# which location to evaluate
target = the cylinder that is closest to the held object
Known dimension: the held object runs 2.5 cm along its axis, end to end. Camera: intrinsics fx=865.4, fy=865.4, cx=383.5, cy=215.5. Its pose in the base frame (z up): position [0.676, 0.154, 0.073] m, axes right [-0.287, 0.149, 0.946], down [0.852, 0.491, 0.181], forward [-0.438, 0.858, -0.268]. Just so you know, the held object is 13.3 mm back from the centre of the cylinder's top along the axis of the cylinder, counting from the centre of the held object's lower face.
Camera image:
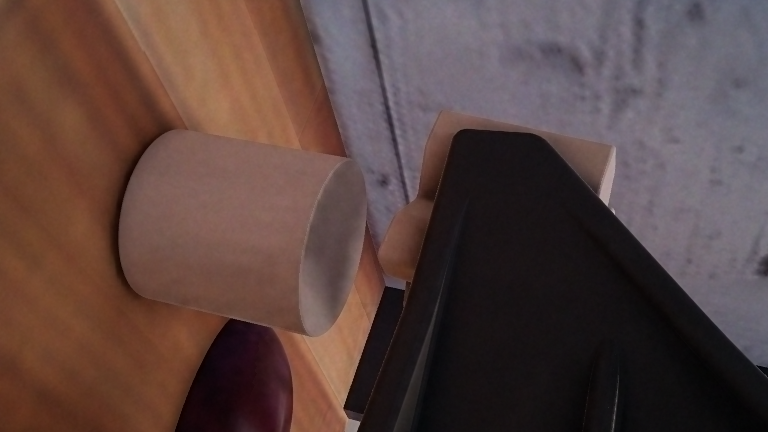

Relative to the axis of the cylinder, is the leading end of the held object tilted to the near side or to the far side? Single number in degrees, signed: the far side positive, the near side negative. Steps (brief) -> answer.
If it were straight, the held object would be seen about 77° from end-on
It's seen about 71° from end-on
Its tail end leans 77 - 71 = 6° to the near side, so its leading end points to the far side
So: 6
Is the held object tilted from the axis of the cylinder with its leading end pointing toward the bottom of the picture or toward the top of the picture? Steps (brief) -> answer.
Leading end at [425, 219]
10 mm back along its center line: [488, 236]
If it were straight, that would be at [490, 231]
The difference has a component of 4.8 px toward the bottom of the picture
At about 6.87 px/mm, that's 4.8 / 6.87 = 0.7 mm
Its tail end leans asin(0.7 / 10) = 4° that way, so its leading end points toward the top of the picture
So: up
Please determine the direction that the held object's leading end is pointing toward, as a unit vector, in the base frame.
[-0.11, 0.06, -0.99]
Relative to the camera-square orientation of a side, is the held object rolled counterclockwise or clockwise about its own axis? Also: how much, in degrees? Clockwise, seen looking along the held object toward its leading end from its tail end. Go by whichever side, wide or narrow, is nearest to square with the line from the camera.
clockwise, 24°
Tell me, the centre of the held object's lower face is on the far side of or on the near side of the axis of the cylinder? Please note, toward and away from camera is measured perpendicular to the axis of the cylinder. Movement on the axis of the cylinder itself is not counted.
near side
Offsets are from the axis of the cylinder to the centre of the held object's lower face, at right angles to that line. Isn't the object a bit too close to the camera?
Yes
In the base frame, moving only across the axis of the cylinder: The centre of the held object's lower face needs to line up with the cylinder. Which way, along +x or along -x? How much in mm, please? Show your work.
Move toward the bottom of the picture ≈ 6.9 mm, along [0.90, 0.43, 0.00]
Move to the far side ≈ 2.0 mm, along [-0.43, 0.90, 0.00]
x: 6.9 × 0.9 + 2.0 × -0.43 = 5.4 mm
So: +x, 5.4 mm
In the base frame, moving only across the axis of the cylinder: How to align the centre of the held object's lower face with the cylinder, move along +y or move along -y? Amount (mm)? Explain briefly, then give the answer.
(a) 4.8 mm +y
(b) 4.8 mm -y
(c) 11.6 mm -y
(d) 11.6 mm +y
Move toward the bottom of the picture ≈ 6.9 mm, along [0.90, 0.43, 0.00]
Move to the far side ≈ 2.0 mm, along [-0.43, 0.90, 0.00]
y: 6.9 × 0.43 + 2.0 × 0.9 = 4.8 mm
So: a
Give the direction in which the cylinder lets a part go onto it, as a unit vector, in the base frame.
[0.00, 0.00, -1.00]
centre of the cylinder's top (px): [337, 248]
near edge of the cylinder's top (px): [305, 244]
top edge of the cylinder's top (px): [354, 158]
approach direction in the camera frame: [-0.95, -0.18, 0.27]
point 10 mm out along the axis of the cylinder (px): [398, 261]
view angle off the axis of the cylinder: 72°
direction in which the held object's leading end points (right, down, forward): [-0.90, -0.24, 0.37]
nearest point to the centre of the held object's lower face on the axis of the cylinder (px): [419, 265]
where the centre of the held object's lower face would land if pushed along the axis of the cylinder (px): [341, 203]
